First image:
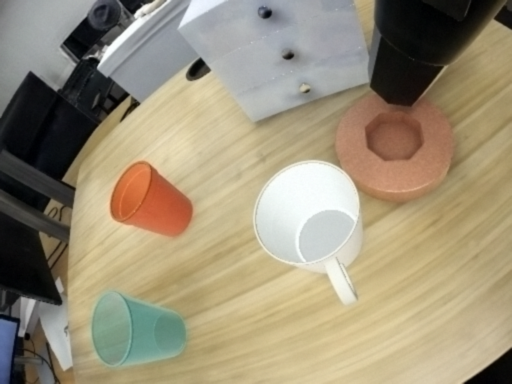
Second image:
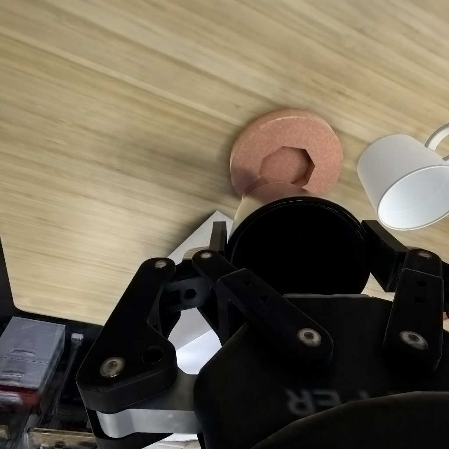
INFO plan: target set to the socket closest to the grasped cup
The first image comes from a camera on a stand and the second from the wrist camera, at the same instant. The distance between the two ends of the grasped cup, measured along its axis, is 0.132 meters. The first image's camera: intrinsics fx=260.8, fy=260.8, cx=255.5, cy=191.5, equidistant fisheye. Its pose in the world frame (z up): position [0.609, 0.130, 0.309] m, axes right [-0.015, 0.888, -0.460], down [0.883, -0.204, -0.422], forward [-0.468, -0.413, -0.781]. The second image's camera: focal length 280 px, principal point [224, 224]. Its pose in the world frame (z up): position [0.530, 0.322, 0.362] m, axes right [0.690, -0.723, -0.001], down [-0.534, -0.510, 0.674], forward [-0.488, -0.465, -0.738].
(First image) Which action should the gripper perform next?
Swing the grasped cup's back end 20 deg to the left and 11 deg away from the viewer, pivoting on its leading end. Shift the grasped cup 6.0 mm to the left and 24.2 mm toward the viewer. Then guide it straight in.
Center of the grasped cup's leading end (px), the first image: [395, 81]
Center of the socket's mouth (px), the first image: [394, 134]
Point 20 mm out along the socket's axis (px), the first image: [393, 120]
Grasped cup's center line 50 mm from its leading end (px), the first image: [413, 42]
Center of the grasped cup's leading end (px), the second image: [267, 203]
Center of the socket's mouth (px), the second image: [285, 171]
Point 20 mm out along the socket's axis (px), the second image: [288, 182]
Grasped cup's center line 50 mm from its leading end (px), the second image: [274, 219]
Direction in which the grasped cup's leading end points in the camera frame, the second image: [0.03, -0.33, 0.94]
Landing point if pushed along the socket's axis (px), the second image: [262, 177]
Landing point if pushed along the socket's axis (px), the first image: [398, 114]
